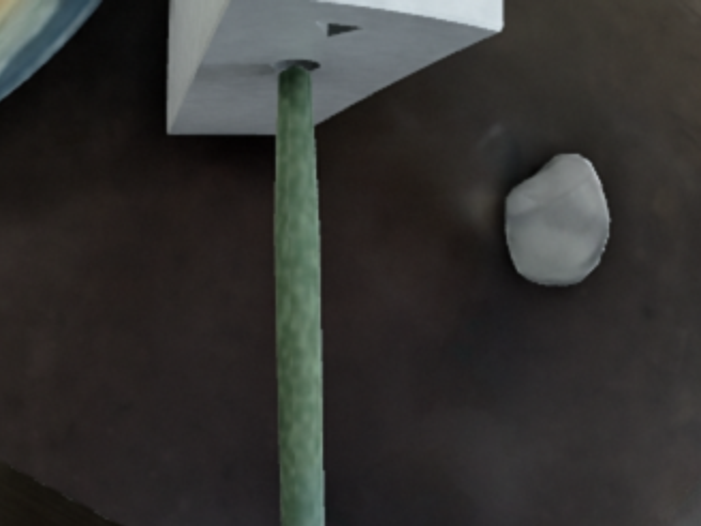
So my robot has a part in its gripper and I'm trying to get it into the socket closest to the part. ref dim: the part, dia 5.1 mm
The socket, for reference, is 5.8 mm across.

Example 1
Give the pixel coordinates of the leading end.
x=294, y=68

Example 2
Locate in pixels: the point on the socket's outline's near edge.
x=296, y=59

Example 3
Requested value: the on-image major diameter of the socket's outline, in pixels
49 px

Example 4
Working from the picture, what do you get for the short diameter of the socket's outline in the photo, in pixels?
12 px

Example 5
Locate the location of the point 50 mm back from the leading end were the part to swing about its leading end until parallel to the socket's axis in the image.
x=293, y=455

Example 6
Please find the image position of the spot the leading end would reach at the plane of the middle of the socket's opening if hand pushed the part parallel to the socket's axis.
x=294, y=66

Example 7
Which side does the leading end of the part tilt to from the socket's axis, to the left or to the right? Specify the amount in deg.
Left, 1°

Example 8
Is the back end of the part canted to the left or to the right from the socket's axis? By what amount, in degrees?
Right, 1°

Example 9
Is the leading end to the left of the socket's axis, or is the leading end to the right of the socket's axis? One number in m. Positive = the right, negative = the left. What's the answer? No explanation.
0.000

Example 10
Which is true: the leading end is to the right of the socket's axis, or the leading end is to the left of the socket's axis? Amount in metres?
0.000 m

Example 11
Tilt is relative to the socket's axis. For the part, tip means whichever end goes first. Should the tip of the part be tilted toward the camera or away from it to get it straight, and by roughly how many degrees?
Toward the camera, 9°

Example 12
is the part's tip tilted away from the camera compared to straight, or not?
yes

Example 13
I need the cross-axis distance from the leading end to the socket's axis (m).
0.000 m
